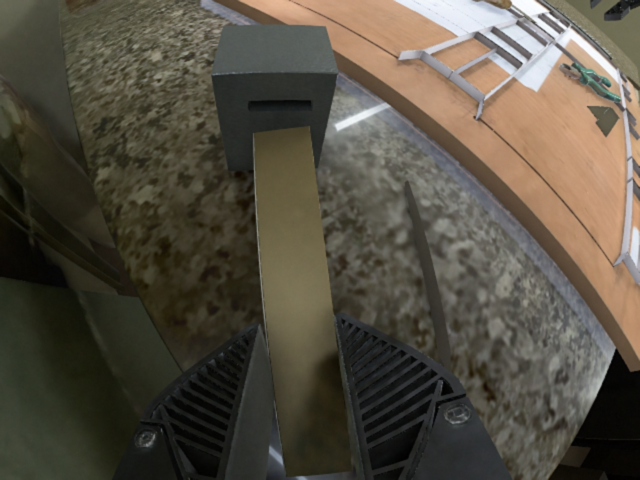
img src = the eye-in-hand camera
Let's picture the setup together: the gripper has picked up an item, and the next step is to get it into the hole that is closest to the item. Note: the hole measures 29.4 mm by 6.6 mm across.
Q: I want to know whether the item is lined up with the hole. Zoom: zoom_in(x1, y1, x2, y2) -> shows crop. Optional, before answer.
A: zoom_in(80, 30, 400, 350)
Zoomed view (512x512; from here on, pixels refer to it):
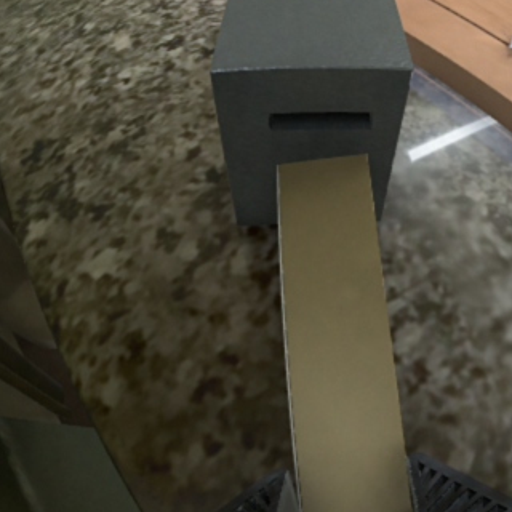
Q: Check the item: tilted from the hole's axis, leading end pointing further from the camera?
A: no
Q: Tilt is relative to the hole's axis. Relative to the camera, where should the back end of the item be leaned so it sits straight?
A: Toward the camera
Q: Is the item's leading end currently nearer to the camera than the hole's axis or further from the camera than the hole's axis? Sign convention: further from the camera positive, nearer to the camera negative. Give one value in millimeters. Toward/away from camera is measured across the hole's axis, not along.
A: 0
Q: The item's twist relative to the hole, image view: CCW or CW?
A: CCW
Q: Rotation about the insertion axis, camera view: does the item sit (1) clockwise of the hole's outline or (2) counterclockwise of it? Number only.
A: 2
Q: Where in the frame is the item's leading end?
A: (321, 159)
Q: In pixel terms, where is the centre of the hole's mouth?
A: (320, 121)
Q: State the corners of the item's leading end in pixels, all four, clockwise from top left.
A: (277, 164), (366, 153), (366, 155), (278, 166)
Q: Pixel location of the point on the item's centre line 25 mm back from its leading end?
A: (328, 243)
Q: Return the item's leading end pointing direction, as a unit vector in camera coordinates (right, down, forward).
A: [-0.12, -0.96, 0.27]
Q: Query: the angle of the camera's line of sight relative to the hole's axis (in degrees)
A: 42°
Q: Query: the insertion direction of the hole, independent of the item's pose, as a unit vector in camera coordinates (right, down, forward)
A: [-0.11, -0.92, 0.38]
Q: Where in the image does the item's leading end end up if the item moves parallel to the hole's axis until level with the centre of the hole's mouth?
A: (320, 122)
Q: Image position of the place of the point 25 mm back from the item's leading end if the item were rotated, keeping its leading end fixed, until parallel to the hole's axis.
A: (325, 237)
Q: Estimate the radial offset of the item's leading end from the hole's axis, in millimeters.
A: 0 mm
